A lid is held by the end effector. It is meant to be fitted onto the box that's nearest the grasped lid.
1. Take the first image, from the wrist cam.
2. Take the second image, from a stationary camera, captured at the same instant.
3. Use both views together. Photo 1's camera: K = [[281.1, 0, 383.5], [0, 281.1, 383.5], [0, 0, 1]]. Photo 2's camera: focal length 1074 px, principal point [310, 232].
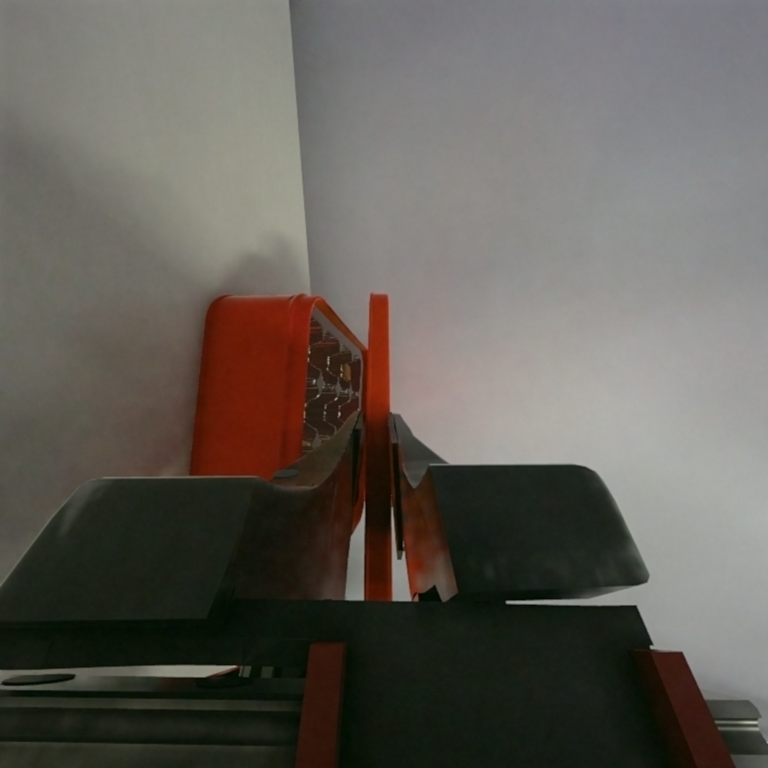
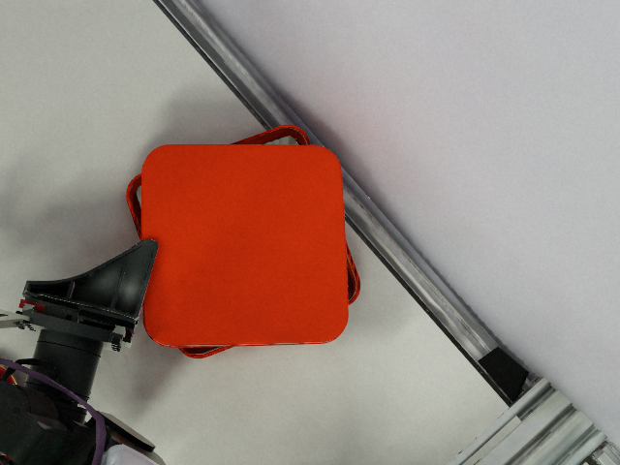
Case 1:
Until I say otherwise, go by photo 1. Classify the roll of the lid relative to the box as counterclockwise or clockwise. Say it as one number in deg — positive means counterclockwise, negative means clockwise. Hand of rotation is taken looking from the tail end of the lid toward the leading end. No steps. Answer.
-18

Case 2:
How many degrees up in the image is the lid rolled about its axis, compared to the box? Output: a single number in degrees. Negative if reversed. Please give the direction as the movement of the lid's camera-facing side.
18

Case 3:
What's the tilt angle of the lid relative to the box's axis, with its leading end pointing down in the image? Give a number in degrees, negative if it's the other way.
4

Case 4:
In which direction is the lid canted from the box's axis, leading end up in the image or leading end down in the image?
down

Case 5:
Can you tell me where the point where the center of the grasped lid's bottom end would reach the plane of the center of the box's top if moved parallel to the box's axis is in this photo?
[345, 449]

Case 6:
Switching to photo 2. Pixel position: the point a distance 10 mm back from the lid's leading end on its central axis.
[245, 242]

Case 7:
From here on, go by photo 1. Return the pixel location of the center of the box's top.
[347, 440]

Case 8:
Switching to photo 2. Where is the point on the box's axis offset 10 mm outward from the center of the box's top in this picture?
[243, 237]

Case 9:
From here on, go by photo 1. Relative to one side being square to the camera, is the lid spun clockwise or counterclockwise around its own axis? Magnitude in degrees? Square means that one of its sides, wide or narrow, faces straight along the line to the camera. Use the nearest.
clockwise, 10°

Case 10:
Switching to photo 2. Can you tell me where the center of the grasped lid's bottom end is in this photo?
[244, 244]

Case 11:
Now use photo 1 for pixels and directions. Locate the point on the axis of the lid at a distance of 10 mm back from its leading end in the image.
[387, 451]

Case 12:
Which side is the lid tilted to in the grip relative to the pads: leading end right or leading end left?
left

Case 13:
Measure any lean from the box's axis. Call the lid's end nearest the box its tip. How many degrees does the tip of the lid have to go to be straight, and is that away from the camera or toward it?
7°, away from the camera

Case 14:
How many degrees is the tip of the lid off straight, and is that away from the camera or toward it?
7°, toward the camera

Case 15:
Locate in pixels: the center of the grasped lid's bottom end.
[374, 451]

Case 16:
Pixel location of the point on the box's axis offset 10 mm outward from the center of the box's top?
[358, 440]

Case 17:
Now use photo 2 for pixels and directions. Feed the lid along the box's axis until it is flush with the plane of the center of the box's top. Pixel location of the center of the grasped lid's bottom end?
[244, 246]

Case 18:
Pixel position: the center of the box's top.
[243, 238]

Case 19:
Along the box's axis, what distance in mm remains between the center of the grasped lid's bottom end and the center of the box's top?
23.7 mm

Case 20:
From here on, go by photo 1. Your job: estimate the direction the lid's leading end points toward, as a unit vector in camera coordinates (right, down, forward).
[-1.00, 0.01, 0.01]

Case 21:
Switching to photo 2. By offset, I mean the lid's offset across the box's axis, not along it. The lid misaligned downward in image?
Yes

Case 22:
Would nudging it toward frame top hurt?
No

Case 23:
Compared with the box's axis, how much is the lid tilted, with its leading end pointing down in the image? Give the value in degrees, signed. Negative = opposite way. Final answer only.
5

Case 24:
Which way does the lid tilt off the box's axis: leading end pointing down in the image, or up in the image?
down
